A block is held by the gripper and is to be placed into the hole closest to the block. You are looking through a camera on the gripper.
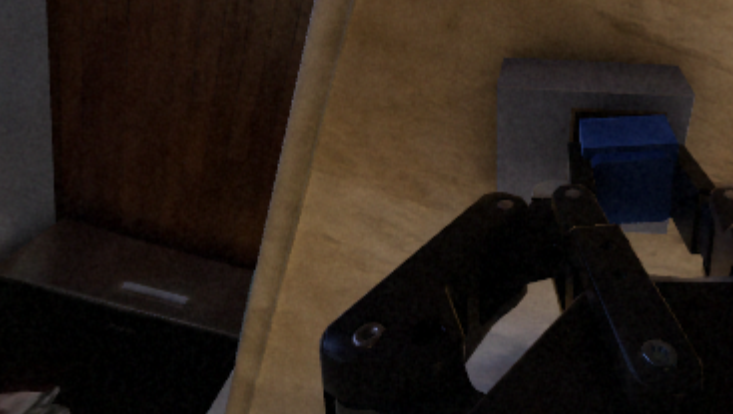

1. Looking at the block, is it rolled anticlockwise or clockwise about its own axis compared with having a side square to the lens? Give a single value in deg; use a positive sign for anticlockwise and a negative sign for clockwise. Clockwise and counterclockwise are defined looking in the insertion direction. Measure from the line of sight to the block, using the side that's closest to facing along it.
-12
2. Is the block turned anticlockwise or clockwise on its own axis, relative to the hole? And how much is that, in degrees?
anticlockwise, 6 deg
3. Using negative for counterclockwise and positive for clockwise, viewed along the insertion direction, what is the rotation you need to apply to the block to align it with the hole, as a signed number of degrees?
+6°
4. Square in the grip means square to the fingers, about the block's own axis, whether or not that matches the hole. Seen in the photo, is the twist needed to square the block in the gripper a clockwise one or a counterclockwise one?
It's a clockwise twist.
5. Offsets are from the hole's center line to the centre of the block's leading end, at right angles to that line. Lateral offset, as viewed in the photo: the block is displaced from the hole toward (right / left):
Right
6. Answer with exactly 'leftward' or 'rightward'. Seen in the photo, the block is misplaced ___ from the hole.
rightward
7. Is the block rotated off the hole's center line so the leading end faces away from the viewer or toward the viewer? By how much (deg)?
away, 1 deg
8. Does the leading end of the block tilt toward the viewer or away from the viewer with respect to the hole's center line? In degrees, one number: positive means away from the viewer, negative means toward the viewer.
1
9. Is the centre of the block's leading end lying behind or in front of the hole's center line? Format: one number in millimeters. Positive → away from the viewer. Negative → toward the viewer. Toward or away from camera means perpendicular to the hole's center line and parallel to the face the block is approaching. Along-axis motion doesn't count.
-2
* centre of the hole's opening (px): (614, 149)
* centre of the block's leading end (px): (621, 152)
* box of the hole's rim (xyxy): [569, 111, 662, 185]
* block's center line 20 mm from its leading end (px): (630, 186)
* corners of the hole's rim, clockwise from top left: (575, 111), (662, 115), (650, 185), (569, 181)
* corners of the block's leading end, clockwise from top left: (578, 118), (665, 114), (662, 184), (581, 188)
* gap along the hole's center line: 6 mm
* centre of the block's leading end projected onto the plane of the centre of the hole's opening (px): (619, 143)
